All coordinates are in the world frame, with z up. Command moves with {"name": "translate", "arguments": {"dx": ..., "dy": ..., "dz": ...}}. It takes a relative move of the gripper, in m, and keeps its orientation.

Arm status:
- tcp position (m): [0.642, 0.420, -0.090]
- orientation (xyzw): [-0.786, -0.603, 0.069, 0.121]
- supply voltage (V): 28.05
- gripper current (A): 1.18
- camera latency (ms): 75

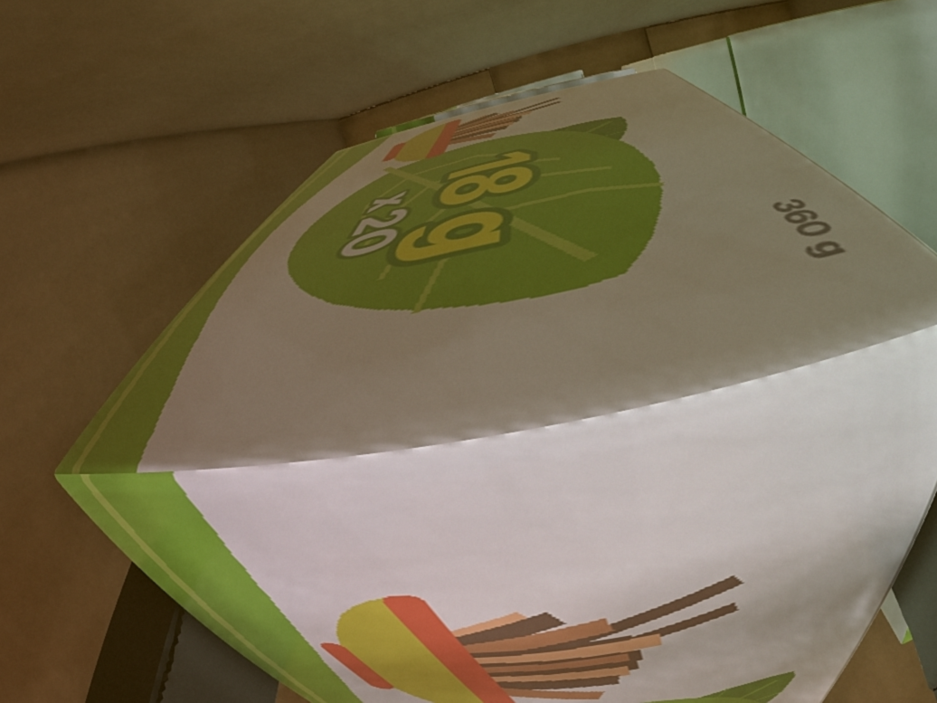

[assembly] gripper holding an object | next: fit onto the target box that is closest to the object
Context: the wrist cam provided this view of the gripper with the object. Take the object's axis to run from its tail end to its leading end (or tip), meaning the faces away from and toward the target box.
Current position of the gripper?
[0.642, 0.420, -0.090]
